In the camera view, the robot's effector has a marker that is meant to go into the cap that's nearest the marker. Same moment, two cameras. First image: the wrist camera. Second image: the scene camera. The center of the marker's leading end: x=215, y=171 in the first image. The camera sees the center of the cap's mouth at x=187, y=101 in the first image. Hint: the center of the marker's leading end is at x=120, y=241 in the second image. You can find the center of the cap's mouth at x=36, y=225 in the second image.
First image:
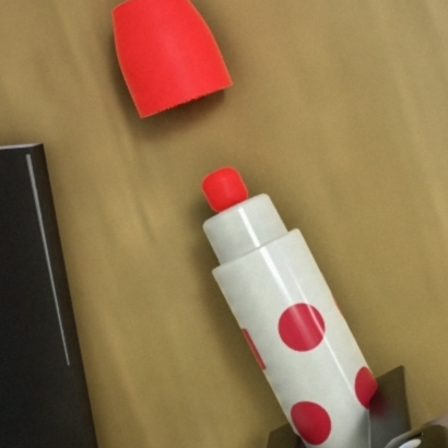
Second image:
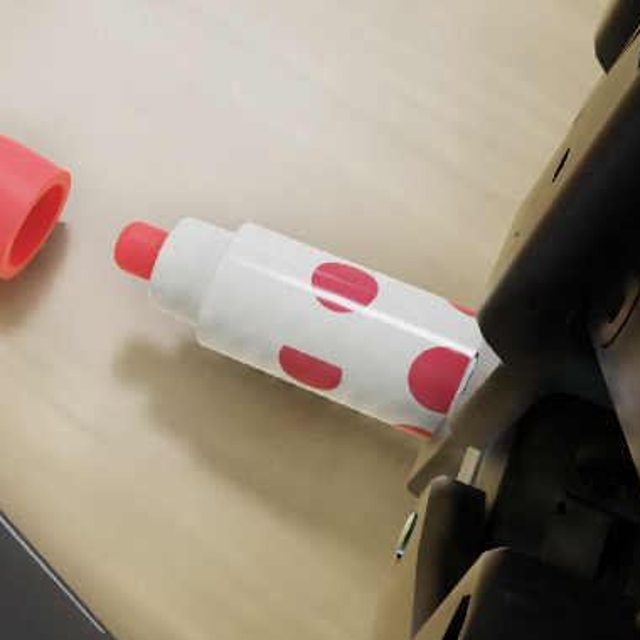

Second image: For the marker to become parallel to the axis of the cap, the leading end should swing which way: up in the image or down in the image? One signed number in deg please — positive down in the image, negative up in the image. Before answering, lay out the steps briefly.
Leading end at x=120, y=241
30 mm back along its center line: x=331, y=326
If it were straight, that would be at x=315, y=361
The difference has a component of 36.8 px up in the image
At about 7.89 px/mm, that's 36.8 / 7.89 = 4.7 mm
Its tail end leans asin(4.7 / 30) = 9° that way, so its leading end points down in the image
So: -9
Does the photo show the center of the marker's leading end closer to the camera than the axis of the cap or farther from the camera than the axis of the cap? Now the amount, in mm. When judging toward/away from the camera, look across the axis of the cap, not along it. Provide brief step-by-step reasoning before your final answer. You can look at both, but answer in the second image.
The second image: leading end at x=120, y=241, cap at x=36, y=225
The first image: leading end at x=215, y=171, cap at x=187, y=101
Let g be the gap along the axis, d the offset away from the second image's camera, and s the offset downward in the second image
s ≈ -4.2 mm
In the second image it looks 10.6 mm out along the axis: 0.96 g + 0.26 d = 10.6
In the first image it looks -0.1 mm across the axis (right is positive): 0.5 d - 0.87 s = -0.1
Solving: g = 13.1 mm, d = -7.5 mm
So: closer, 7.5 mm
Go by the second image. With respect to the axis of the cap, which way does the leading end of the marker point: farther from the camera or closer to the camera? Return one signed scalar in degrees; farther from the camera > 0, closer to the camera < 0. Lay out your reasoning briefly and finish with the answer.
If it were straight, the marker would be seen about 78° from end-on
It's seen about 73° from end-on
Its tail end leans 78 - 73 = 5° closer to the camera, so its leading end points farther from the camera
So: 5
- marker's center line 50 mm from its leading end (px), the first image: x=344, y=424
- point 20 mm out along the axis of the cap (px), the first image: x=229, y=204
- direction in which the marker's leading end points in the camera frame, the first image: [-0.44, -0.89, -0.08]
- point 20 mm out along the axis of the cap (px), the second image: x=156, y=300
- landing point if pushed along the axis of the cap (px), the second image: x=39, y=191
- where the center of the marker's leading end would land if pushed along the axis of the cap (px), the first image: x=186, y=100
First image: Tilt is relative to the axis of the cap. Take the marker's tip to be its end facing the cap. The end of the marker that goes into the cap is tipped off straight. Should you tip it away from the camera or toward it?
toward
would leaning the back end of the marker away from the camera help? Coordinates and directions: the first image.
yes
